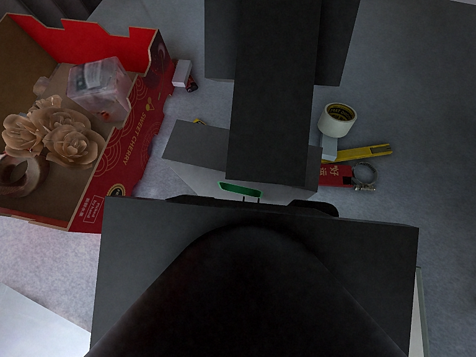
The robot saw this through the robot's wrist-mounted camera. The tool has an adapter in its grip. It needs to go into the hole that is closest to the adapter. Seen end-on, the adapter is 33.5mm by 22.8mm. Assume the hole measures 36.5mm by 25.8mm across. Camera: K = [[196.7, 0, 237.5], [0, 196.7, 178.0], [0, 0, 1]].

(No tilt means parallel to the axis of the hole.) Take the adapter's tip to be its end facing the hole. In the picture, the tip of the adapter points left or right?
left

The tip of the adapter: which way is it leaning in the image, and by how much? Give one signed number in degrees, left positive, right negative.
6°

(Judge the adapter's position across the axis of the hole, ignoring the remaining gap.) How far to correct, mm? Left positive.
11.0 mm

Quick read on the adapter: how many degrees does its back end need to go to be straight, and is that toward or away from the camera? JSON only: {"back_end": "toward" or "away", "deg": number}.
{"back_end": "away", "deg": 6}

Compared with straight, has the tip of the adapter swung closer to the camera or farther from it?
farther

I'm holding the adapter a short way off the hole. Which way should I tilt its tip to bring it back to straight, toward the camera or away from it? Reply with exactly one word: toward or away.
toward
